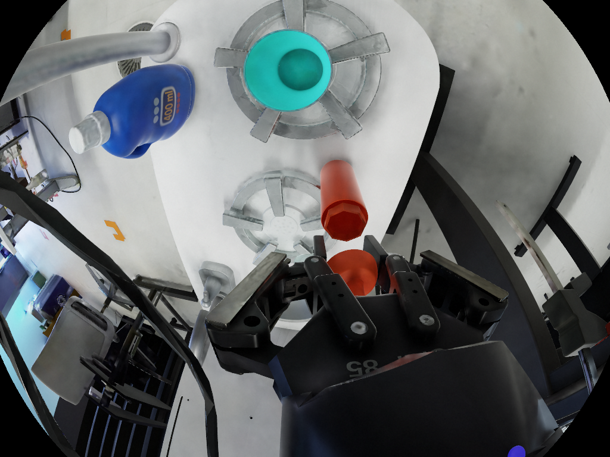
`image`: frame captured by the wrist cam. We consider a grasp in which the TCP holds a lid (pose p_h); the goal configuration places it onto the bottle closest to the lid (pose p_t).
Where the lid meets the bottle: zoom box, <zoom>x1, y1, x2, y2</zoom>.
<zoom>290, 180, 430, 320</zoom>
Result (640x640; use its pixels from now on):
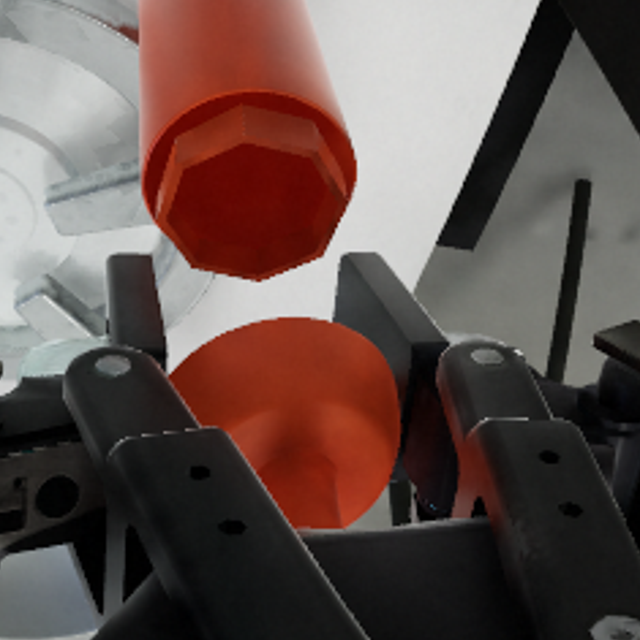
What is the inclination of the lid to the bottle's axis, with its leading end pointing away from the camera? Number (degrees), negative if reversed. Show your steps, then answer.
Leading end at (273, 418)
20 mm back along its center line: (300, 520)
If it were straight, that would be at (279, 538)
The difference has a component of 13.5 px toward the camera
At about 4.2 px/mm, that's 13.5 / 4.2 = 3.2 mm
Its tail end leans asin(3.2 / 20) = 9° that way, so its leading end points away from the camera
Answer: +9
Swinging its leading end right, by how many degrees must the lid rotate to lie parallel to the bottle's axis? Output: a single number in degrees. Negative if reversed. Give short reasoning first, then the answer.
Leading end at (273, 418)
20 mm back along its center line: (300, 520)
If it were straight, that would be at (279, 538)
The difference has a component of 22.0 px right
At about 7.88 px/mm, that's 22.0 / 7.88 = 2.8 mm
Its tail end leans asin(2.8 / 20) = 8° that way, so its leading end points left
Answer: +8
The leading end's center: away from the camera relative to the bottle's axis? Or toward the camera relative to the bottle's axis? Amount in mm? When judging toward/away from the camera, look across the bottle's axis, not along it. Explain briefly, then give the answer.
Leading end at (273, 418), bottle at (251, 212)
Gap along the axis ≈ 30.2 mm
Pushed straight on, it lands at (264, 271)
Its miss has a component of 60.1 px away from the camera
Scale that way ≈ 4.78 px/mm
Offset = 60.1 / 4.78 = 12.6 mm
Answer: away, 12.6 mm
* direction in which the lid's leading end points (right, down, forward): [-0.02, -0.50, 0.87]
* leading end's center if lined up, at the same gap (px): (260, 359)
